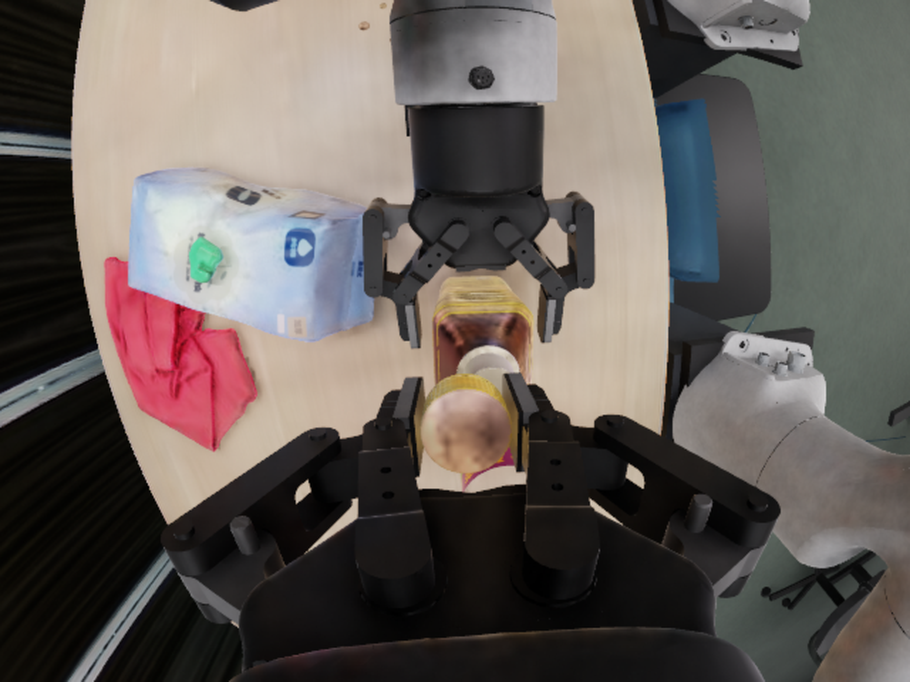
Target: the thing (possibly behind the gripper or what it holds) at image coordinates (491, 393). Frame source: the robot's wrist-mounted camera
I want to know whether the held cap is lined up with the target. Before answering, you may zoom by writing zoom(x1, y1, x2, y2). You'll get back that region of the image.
zoom(410, 280, 600, 470)
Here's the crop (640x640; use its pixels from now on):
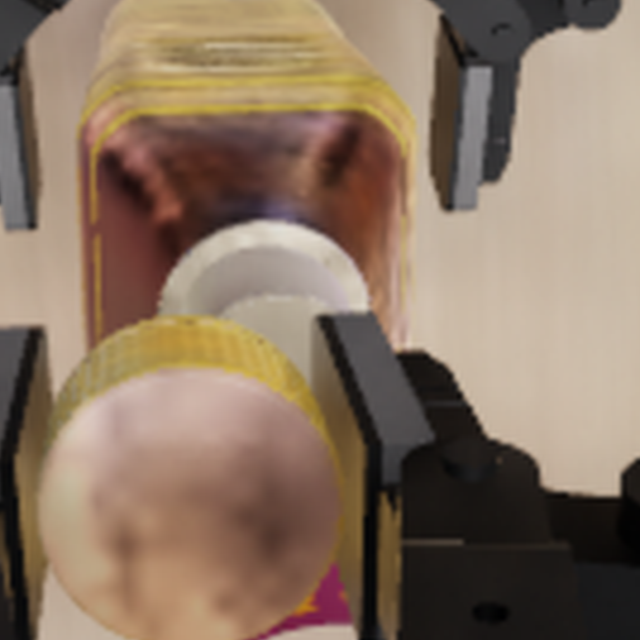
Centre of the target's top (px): [276, 382]
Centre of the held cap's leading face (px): [185, 450]
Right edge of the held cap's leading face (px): [322, 431]
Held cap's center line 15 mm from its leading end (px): [189, 491]
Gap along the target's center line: 25.2 mm
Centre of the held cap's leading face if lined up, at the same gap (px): [293, 467]
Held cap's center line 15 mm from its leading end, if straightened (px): [188, 512]
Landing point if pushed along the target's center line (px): [181, 366]
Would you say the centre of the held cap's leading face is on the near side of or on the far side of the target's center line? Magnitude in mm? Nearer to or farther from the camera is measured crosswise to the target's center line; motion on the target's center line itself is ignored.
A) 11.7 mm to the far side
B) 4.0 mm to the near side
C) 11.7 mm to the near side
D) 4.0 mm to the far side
B
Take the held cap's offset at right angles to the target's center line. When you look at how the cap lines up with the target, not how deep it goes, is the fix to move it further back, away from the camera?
Yes
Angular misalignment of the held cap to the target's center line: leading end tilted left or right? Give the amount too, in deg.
2° left
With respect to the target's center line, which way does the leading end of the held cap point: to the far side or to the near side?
Far side
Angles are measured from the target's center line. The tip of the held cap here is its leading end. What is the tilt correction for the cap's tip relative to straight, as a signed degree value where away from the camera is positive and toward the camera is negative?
-9°
